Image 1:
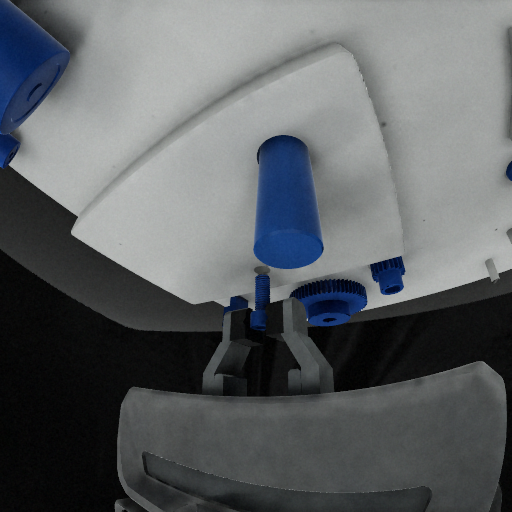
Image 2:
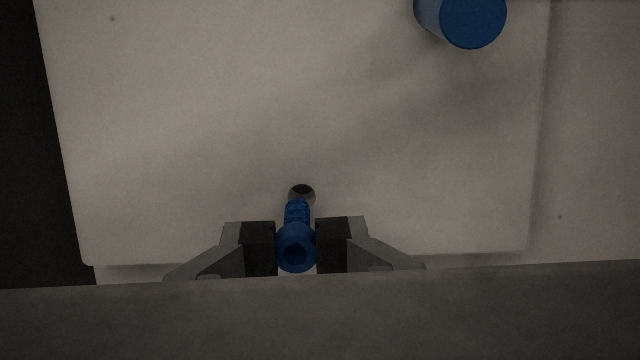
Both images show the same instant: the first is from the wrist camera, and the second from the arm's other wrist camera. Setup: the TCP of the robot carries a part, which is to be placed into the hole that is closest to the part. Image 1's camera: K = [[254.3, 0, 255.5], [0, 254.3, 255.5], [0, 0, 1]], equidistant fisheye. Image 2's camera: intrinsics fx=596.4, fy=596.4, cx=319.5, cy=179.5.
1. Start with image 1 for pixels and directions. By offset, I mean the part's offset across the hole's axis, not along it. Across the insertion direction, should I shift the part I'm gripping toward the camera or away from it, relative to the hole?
I should shift it toward the camera.

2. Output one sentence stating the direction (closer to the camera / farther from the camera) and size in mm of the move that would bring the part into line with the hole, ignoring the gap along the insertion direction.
Move it 3.4 mm closer to the camera.

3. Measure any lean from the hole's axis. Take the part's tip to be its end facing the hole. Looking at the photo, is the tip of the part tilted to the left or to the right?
To the left.

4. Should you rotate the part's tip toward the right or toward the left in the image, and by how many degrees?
Toward the right, 2°

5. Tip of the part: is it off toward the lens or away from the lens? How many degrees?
Toward the lens, 3°
